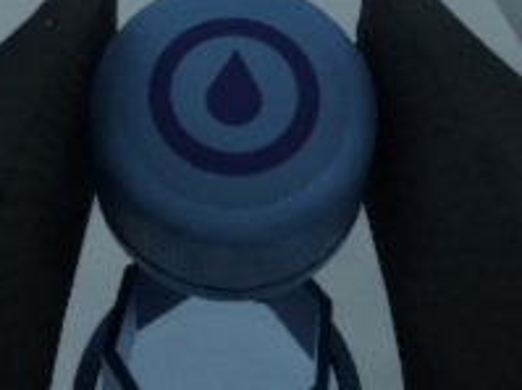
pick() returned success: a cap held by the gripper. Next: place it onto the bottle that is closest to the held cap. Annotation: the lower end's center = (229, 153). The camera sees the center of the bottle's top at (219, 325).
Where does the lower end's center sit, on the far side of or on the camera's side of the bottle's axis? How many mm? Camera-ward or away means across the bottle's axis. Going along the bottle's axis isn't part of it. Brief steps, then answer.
Lower end at (229, 153), bottle at (219, 325)
Gap along the axis ≈ 11.8 mm
Pushed straight on, it lands at (226, 226)
Its miss has a component of 98.8 px away from the camera
Scale that way ≈ 8.07 px/mm
Offset = 98.8 / 8.07 = 12.2 mm
Answer: Far side, 12.2 mm

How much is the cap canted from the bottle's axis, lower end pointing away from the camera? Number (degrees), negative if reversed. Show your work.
Lower end at (229, 153)
10 mm back along its center line: (233, 107)
If it were straight, that would be at (232, 85)
The difference has a component of 18.9 px towards the camera
At about 6.72 px/mm, that's 18.9 / 6.72 = 2.8 mm
Its upper end leans asin(2.8 / 10) = 16° that way, so its lower end points away from the camera
Answer: +16

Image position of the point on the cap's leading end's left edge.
(94, 145)

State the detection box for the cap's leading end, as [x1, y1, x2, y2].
[93, 35, 365, 303]

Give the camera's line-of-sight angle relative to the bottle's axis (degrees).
35°
